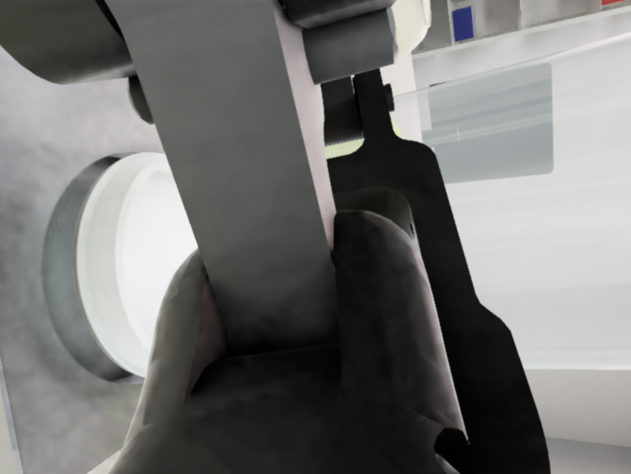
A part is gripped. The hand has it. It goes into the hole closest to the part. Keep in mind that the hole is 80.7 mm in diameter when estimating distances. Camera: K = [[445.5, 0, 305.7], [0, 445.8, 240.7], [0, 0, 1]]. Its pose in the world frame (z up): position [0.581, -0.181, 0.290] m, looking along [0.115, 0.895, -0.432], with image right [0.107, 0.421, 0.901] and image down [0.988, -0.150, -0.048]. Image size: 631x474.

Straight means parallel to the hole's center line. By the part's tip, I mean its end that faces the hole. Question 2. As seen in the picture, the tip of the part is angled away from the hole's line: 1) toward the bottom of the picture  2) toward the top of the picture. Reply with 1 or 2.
1
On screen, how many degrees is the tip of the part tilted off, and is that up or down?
3°, down
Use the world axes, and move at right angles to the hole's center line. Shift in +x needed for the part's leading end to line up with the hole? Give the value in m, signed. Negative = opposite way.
0.0005
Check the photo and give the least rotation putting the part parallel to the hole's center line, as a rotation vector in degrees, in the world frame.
[5, 2, 0]
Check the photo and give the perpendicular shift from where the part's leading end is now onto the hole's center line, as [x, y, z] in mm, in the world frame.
[0.5, -0.7, 0.0]
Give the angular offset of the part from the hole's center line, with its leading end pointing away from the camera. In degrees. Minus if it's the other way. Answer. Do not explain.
-4
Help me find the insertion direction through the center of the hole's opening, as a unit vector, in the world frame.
[0.00, 0.00, -1.00]
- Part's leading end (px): [165, 263]
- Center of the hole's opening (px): [150, 266]
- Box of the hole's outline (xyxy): [41, 151, 219, 384]
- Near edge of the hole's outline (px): [40, 269]
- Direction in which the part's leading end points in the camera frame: [-0.93, 0.10, 0.36]
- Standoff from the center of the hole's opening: 0.0064 m
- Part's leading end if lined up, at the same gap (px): [164, 265]
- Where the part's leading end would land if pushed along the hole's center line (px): [151, 264]
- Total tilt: 5°
